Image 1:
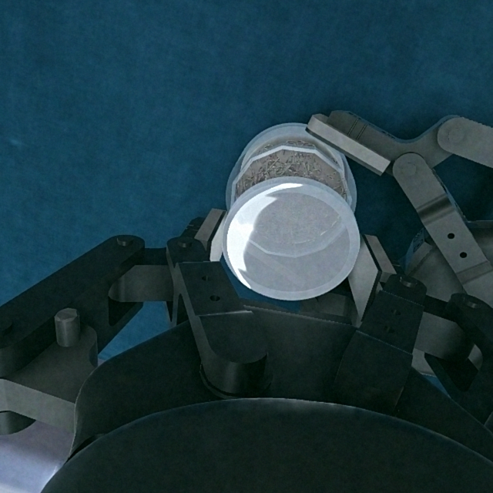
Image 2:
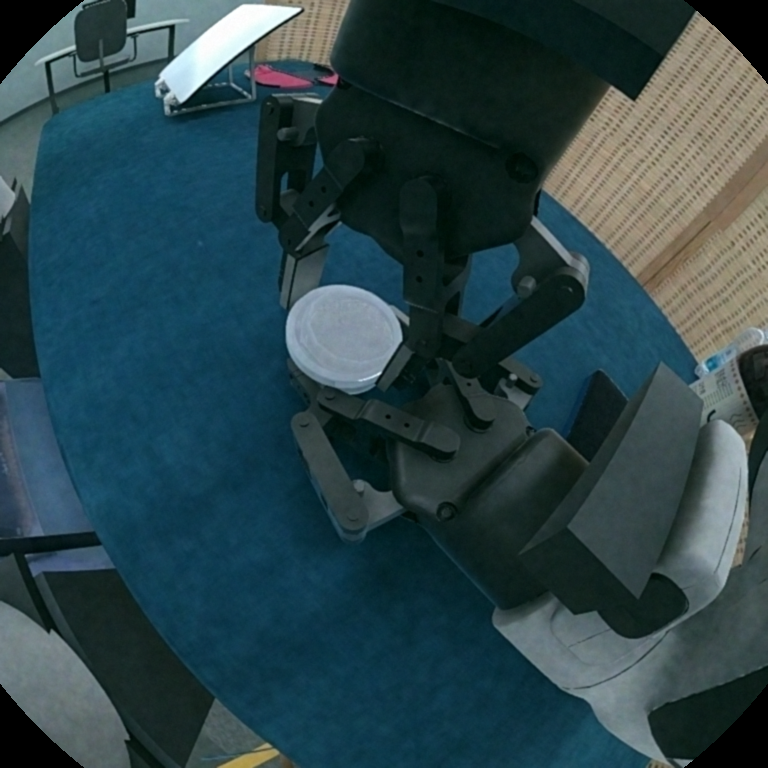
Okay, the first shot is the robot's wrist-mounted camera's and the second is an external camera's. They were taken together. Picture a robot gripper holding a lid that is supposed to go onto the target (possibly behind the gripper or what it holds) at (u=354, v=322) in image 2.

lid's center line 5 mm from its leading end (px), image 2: [345, 330]
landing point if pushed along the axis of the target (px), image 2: [342, 340]
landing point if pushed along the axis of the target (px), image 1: [289, 235]
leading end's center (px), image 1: [289, 239]
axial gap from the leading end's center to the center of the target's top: 3.8 mm
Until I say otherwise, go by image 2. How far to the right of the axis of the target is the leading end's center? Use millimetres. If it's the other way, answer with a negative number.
-3.6
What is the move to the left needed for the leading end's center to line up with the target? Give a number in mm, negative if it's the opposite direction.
-3.6
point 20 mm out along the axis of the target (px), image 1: [287, 226]
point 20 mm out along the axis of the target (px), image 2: [362, 299]
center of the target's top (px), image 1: [289, 206]
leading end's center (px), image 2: [343, 336]
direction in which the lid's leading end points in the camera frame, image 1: [0.13, -0.52, 0.84]
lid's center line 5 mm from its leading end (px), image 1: [288, 245]
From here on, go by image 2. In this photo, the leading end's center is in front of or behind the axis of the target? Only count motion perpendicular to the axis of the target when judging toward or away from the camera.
in front
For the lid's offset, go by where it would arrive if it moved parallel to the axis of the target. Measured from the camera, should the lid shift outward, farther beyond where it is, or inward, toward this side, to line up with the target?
Outward
